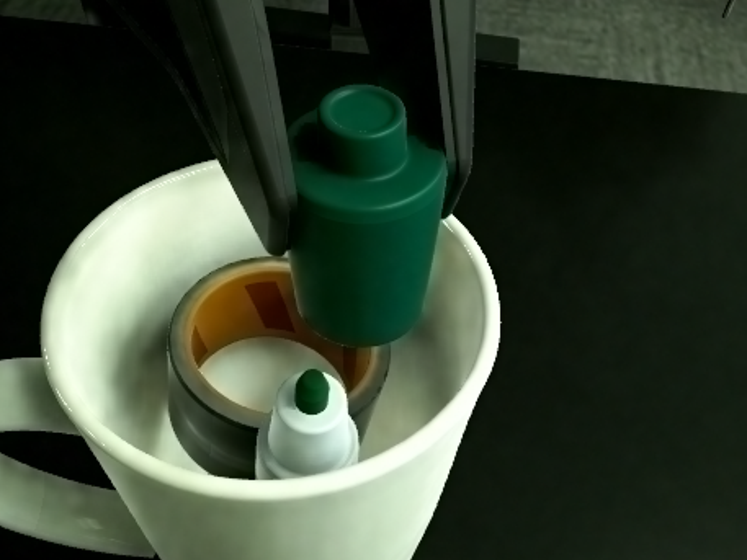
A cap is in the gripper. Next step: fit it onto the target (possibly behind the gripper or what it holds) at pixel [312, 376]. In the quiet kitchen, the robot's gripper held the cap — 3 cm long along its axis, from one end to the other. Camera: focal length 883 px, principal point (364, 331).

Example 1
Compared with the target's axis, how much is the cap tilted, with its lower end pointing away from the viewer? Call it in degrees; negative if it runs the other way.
-1
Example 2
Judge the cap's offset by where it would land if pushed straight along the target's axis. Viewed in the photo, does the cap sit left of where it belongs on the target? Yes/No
No
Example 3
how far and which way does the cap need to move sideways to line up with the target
6 mm left
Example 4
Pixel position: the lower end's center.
(360, 299)
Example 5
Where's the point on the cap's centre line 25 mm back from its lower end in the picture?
(365, 148)
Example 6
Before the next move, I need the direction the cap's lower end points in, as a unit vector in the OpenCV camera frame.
[-0.03, 0.64, 0.77]
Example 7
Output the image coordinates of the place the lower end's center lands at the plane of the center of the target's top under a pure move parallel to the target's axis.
(355, 377)
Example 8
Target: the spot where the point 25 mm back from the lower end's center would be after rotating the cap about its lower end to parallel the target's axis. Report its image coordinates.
(369, 150)
